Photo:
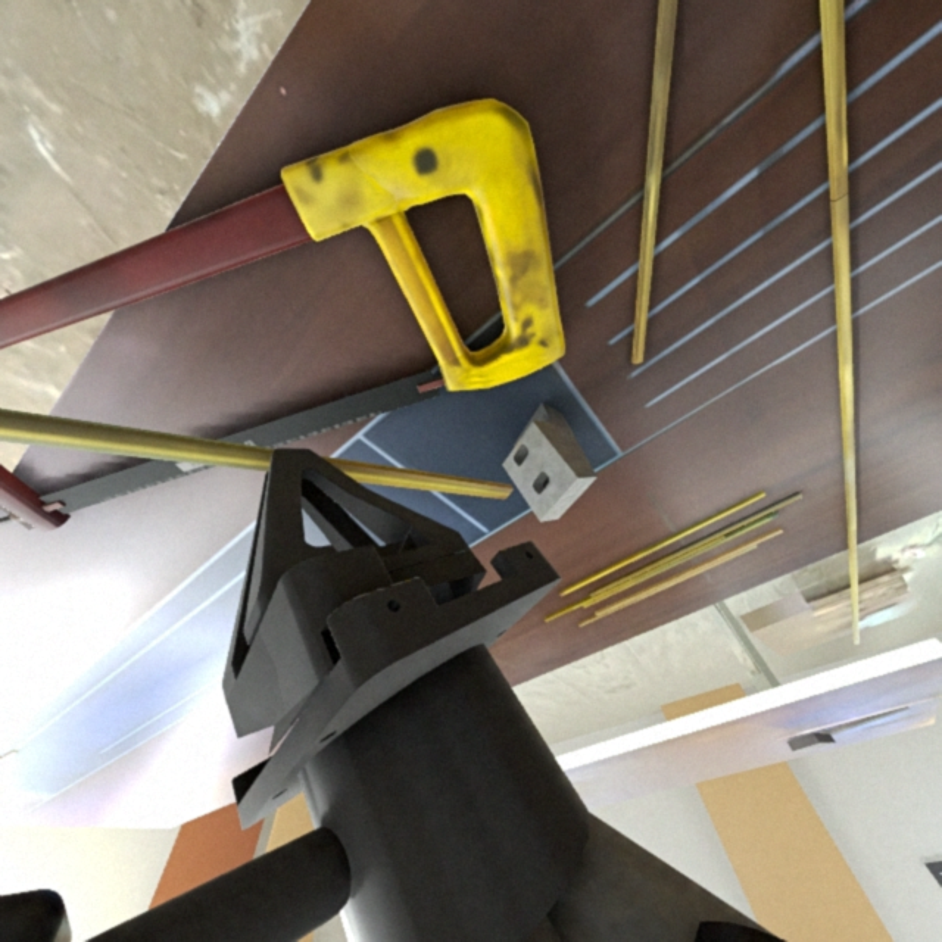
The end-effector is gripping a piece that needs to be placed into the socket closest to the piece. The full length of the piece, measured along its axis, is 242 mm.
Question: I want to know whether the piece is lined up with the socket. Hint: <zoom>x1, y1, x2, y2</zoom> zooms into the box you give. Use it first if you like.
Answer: <zoom>450, 380, 600, 530</zoom>
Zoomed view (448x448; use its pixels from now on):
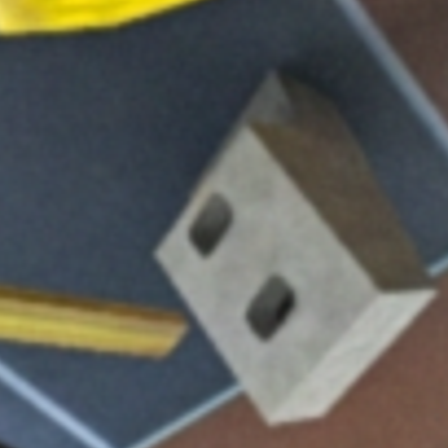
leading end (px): [170, 335]
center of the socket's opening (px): [270, 307]
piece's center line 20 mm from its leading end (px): [95, 325]
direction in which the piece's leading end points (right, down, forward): [0.79, 0.13, 0.61]
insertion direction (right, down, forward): [0.79, -0.02, 0.61]
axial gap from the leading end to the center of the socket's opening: 33.2 mm
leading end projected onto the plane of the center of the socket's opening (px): [279, 326]

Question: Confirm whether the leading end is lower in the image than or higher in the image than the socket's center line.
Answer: lower

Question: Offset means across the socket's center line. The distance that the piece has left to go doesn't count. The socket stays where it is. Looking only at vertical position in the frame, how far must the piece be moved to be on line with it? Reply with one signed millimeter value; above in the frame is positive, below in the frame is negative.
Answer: +4.4 mm

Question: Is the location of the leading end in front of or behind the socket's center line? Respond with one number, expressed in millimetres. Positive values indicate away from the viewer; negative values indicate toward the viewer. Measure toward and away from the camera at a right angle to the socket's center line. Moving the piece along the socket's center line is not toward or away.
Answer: -2.3

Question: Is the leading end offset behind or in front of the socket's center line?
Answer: in front

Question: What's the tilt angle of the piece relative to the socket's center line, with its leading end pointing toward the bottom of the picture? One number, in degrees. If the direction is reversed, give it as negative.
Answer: +9

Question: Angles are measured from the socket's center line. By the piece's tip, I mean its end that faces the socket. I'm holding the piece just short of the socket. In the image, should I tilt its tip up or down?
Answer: Up
